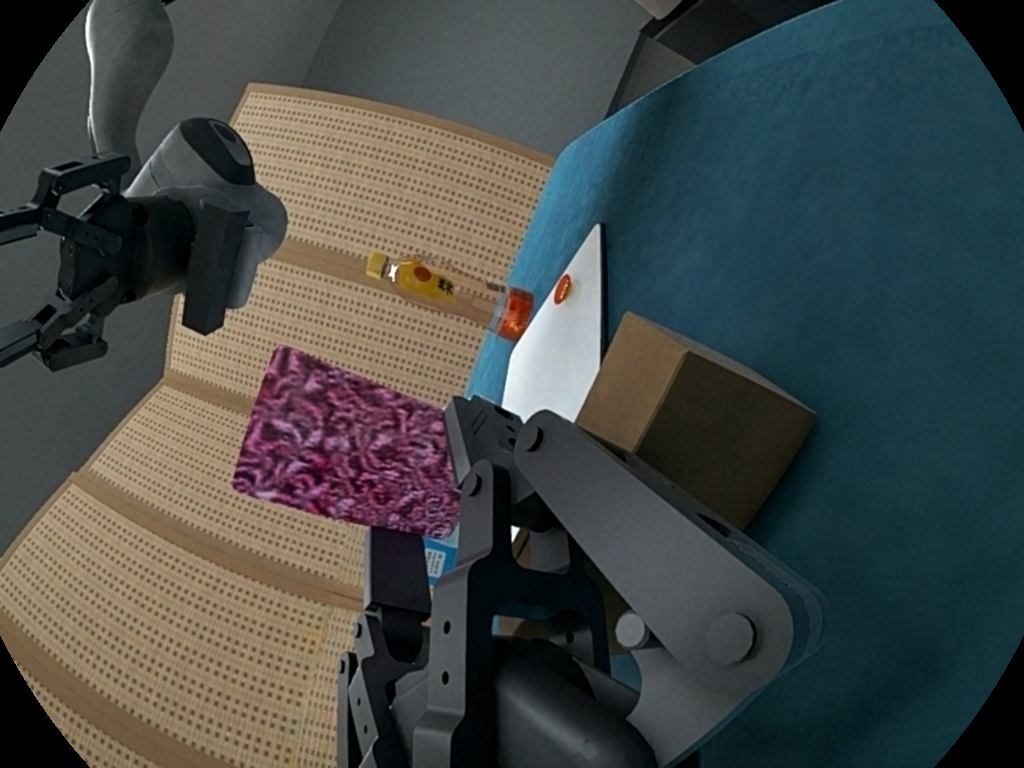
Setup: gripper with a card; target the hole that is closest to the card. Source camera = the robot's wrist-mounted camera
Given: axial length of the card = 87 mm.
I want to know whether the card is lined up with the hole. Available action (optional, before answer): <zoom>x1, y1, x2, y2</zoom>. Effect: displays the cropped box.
<zoom>260, 228, 800, 768</zoom>
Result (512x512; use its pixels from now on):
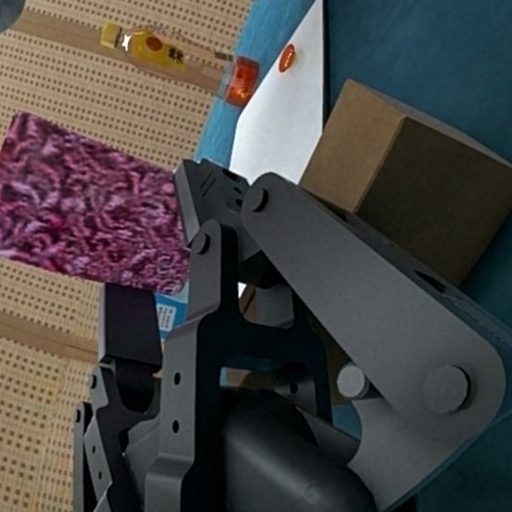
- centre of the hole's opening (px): [266, 269]
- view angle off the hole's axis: 69°
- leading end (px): [210, 251]

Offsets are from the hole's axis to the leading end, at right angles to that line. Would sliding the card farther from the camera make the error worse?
Yes
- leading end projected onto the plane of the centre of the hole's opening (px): [243, 259]
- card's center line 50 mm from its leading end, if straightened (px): [88, 217]
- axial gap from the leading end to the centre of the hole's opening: 14.0 mm

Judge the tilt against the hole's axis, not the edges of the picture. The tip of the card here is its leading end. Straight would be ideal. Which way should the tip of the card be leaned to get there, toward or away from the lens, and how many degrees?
Toward the lens, 23°

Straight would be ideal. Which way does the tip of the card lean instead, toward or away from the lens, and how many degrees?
Away from the lens, 23°
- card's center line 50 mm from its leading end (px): [93, 219]
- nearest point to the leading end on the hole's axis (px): [227, 260]
